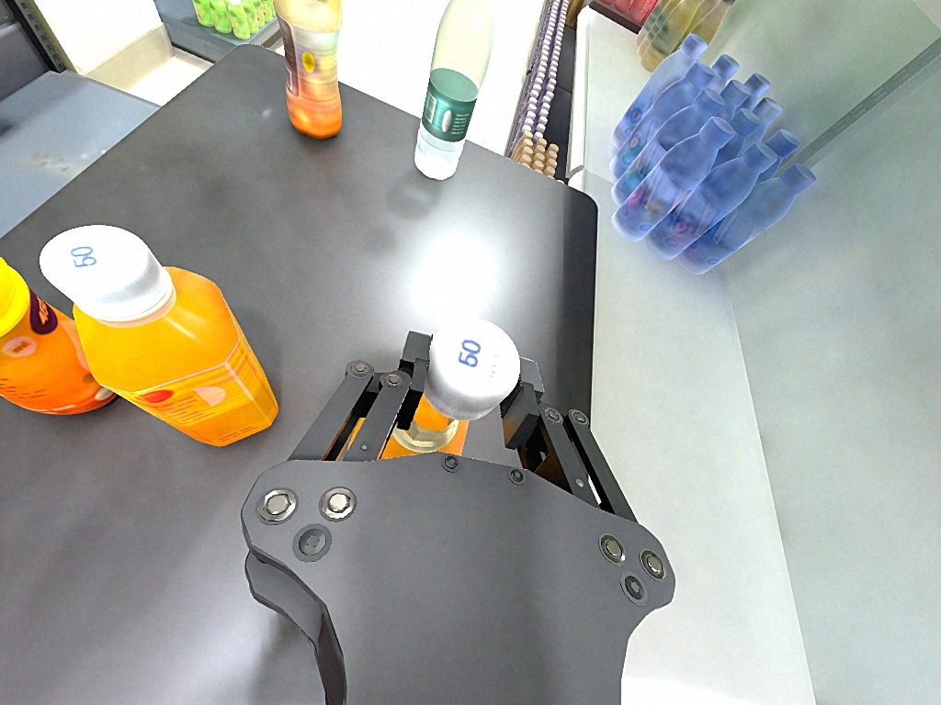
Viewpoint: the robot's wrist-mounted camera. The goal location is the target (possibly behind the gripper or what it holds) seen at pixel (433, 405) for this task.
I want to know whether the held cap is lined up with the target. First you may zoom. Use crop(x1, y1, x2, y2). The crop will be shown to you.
crop(380, 300, 530, 450)
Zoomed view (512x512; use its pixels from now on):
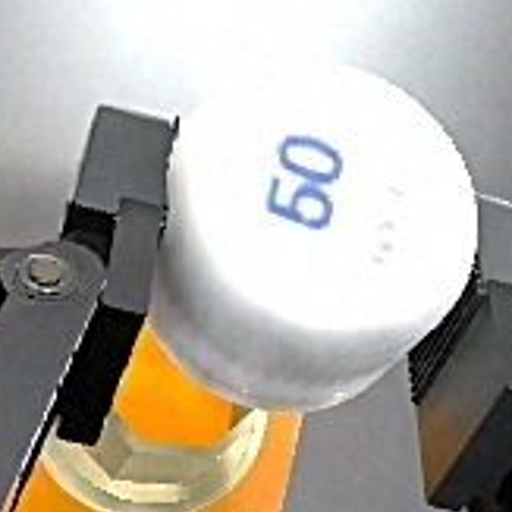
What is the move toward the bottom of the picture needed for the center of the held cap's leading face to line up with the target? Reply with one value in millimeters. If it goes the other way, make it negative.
3
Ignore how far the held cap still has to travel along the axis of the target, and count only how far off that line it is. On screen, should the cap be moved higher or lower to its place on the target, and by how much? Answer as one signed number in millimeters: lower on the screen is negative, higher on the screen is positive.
-3 mm
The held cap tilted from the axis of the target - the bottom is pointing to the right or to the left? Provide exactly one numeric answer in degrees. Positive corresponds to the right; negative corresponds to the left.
1
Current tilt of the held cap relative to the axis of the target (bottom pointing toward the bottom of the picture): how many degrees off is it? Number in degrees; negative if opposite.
1
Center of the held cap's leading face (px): [276, 272]
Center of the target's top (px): [182, 359]
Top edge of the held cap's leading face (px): [277, 145]
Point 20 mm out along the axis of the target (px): [220, 308]
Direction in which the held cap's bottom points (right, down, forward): [-0.30, 0.44, 0.85]
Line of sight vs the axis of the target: 21°
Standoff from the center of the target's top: 26 mm
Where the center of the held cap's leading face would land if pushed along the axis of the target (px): [219, 342]
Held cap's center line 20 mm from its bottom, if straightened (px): [334, 199]
